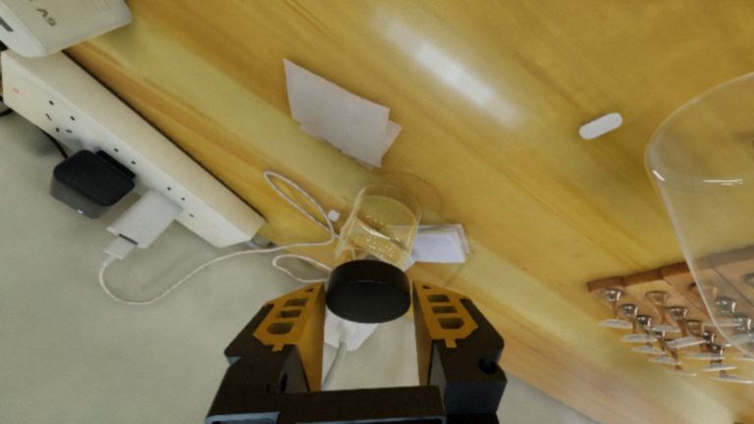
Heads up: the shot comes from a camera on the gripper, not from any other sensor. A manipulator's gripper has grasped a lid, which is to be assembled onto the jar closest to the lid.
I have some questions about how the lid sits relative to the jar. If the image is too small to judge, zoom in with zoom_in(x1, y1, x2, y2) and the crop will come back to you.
zoom_in(330, 190, 480, 340)
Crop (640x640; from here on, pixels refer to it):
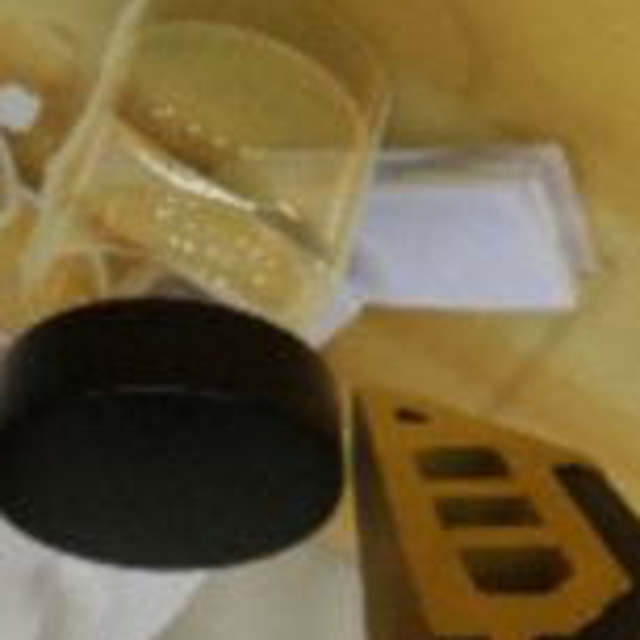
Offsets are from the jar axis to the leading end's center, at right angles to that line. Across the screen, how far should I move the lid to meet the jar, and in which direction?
4.7 mm to the left
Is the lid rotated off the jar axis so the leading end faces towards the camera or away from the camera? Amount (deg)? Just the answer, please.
away, 9°
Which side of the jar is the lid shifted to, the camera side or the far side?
The camera side, 4.8 mm.
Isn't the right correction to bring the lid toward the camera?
No
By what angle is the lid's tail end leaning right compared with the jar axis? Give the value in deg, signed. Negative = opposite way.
15
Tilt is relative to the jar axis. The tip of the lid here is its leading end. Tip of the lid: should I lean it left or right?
Right.
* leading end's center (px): (166, 399)
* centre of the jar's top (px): (156, 330)
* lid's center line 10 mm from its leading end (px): (164, 464)
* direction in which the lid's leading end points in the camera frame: [0.02, -0.70, 0.72]
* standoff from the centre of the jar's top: 11.6 mm
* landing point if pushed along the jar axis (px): (191, 327)
